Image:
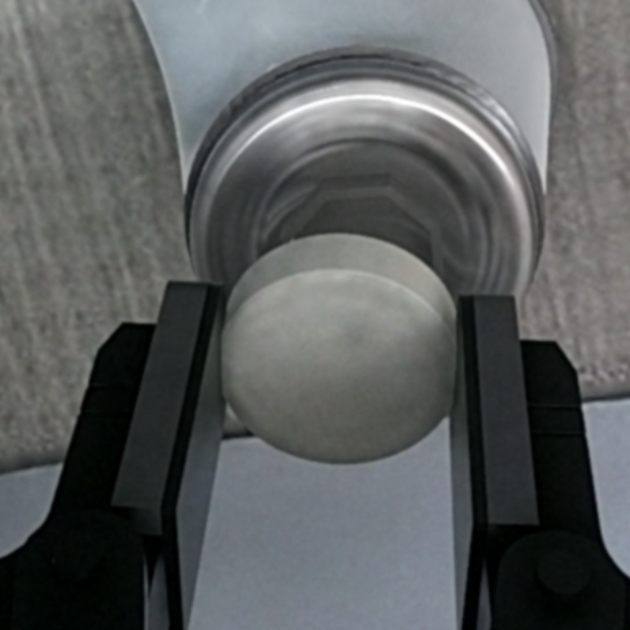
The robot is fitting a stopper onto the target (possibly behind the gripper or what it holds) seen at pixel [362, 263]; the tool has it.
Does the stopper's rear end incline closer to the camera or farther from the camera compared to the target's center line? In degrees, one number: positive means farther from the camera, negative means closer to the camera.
11
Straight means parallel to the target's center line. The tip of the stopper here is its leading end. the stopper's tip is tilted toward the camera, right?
yes
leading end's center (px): (341, 332)
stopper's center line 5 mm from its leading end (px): (339, 357)
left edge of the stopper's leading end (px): (224, 325)
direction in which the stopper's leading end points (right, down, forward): [0.03, -0.45, 0.89]
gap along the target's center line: 23 mm
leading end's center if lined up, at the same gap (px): (360, 332)
